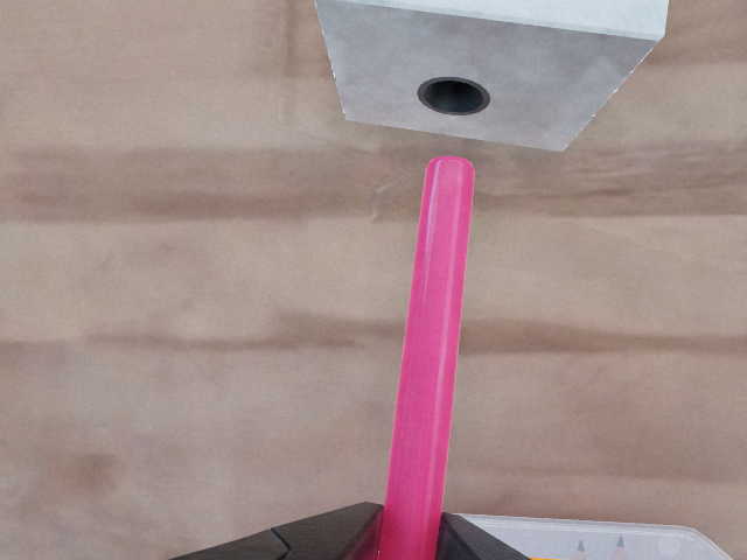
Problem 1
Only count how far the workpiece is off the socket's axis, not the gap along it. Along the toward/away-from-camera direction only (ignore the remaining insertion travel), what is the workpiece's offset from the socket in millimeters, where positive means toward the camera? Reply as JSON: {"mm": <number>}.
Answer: {"mm": 0.9}

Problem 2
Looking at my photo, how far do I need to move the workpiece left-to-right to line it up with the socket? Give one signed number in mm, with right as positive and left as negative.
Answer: -1.8 mm

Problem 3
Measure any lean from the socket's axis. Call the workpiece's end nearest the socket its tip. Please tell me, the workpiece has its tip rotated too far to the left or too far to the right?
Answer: Too far to the left.

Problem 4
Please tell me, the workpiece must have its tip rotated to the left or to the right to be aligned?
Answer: To the right.
